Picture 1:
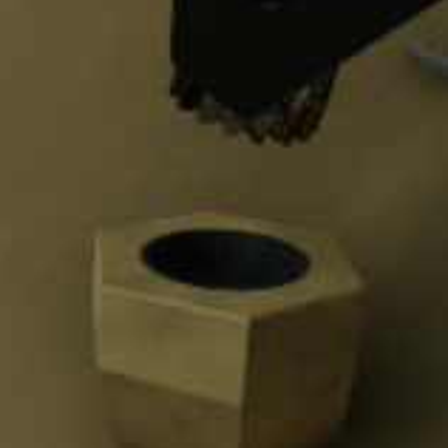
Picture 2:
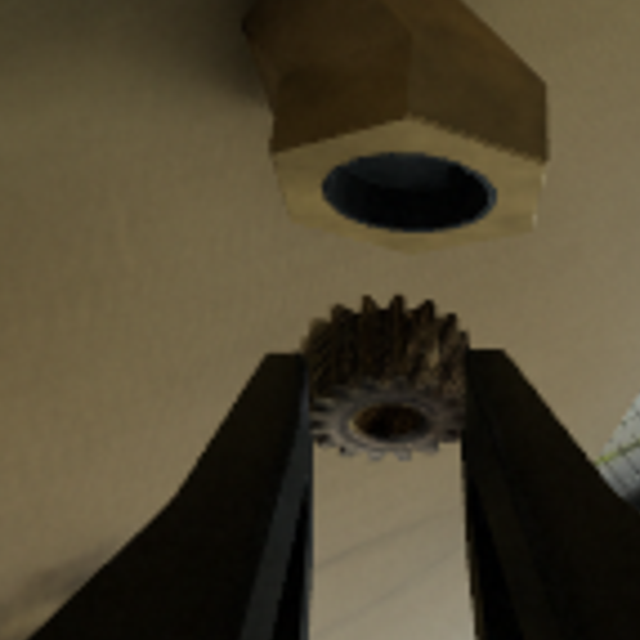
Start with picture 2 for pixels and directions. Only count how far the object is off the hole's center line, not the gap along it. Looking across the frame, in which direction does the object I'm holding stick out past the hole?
To the left.
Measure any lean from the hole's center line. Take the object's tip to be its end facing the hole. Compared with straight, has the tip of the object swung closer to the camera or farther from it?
farther
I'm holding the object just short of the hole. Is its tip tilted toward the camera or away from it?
Away from the camera.
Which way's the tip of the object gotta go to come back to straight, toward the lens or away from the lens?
Toward
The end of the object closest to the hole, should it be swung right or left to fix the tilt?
It should be swung right.
